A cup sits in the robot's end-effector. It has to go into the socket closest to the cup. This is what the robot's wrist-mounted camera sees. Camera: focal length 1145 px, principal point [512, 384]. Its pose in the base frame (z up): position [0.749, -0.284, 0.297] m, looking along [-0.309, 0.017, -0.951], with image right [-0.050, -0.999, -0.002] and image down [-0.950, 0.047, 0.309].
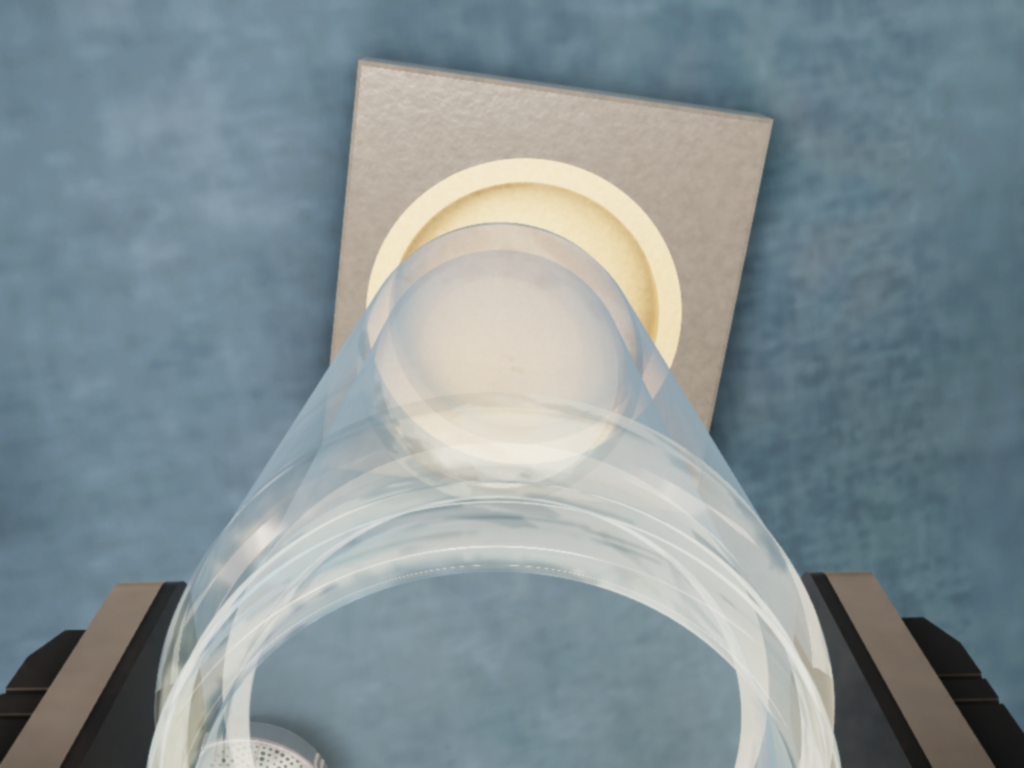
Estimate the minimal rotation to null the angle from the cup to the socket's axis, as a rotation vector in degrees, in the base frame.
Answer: [-1, -4, 0]
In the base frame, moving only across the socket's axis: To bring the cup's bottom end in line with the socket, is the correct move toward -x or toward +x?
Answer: +x
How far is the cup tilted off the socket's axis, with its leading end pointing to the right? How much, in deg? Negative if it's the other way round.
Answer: -0.9
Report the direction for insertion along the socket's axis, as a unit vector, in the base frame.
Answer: [0.00, 0.00, -1.00]
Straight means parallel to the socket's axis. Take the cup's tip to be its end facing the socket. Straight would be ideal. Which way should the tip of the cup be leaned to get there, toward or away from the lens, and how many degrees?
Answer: Toward the lens, 3.9°
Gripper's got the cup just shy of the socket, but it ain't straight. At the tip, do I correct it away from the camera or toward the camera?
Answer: Toward
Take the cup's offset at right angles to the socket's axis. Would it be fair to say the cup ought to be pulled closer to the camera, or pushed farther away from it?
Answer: pulled
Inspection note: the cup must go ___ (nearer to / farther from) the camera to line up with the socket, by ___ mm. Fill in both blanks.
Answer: Nearer to, 7 mm
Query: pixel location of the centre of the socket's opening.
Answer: [523, 317]
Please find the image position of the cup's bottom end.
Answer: [500, 358]
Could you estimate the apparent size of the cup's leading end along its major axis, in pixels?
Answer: 273
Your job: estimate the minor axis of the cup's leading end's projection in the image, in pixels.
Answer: 264
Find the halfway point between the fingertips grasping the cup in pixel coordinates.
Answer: [496, 651]
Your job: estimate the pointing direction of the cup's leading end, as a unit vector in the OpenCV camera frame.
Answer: [-0.01, -0.24, 0.97]
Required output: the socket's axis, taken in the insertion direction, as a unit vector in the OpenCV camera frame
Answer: [0.00, -0.31, 0.95]
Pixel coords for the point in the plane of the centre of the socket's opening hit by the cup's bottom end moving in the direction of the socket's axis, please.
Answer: [500, 344]
